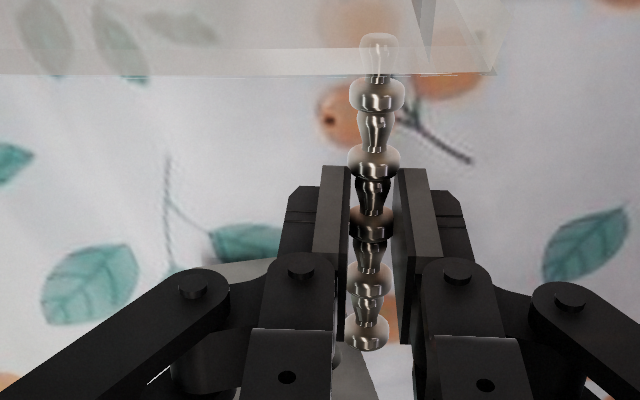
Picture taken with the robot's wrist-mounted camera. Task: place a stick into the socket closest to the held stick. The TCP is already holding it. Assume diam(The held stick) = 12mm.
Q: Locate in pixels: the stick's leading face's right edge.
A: (388, 340)
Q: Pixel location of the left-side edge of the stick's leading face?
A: (342, 339)
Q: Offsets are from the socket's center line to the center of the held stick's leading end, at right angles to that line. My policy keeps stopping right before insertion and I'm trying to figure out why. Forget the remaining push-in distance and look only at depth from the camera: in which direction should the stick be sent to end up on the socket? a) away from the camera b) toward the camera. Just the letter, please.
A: a
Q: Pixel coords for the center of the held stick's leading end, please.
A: (365, 340)
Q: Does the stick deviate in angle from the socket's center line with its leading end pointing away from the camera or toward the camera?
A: Toward
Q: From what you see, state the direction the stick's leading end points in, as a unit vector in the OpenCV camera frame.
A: [-0.01, 0.90, 0.44]
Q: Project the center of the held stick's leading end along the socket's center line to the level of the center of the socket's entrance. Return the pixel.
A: (365, 361)
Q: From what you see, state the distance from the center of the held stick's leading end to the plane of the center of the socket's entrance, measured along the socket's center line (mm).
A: 7.1 mm
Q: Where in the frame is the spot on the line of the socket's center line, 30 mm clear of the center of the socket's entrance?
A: (311, 262)
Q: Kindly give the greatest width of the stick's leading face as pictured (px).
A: 46 px
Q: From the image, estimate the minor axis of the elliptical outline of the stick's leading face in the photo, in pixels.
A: 28 px
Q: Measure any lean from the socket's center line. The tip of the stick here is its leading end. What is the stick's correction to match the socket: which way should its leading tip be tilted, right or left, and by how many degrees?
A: Right, 2 degrees
